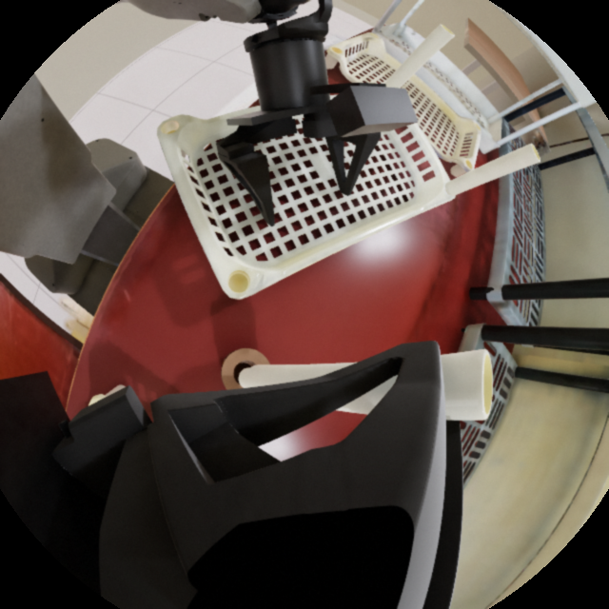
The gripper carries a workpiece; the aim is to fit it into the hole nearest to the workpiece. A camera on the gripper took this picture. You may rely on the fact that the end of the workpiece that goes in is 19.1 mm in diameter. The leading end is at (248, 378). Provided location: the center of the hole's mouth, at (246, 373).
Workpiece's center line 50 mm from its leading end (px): (290, 383)
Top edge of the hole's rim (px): (247, 360)
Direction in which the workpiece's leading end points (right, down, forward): [-0.63, 0.20, 0.75]
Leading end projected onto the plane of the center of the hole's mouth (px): (245, 378)

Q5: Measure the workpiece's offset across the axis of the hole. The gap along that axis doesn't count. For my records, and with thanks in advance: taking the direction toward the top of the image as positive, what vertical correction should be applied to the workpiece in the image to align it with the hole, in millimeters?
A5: +4 mm

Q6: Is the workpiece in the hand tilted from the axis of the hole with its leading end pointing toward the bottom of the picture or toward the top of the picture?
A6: Up

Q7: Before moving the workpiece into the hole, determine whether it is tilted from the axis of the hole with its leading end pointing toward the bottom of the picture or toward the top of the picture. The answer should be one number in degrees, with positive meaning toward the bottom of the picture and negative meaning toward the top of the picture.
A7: -2
